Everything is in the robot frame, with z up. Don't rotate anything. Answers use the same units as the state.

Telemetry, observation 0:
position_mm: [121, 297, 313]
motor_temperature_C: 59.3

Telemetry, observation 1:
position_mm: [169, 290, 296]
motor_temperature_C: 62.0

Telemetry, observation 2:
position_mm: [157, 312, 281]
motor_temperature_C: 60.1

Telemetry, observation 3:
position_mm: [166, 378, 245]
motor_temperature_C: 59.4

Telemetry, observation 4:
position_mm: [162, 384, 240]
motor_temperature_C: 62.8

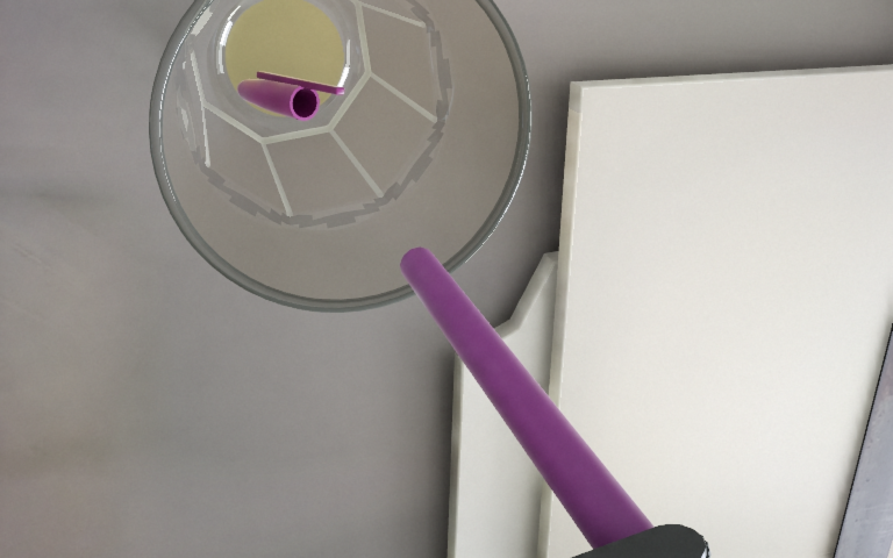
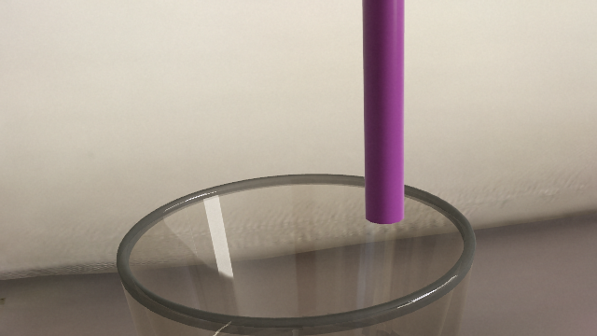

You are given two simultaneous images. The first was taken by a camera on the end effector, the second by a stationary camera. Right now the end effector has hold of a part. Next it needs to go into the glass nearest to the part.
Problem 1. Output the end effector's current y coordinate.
384 mm
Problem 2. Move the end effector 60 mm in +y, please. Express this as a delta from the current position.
[0, 60, 0]
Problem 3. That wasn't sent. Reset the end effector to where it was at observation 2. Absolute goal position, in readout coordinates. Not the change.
[157, 312, 281]
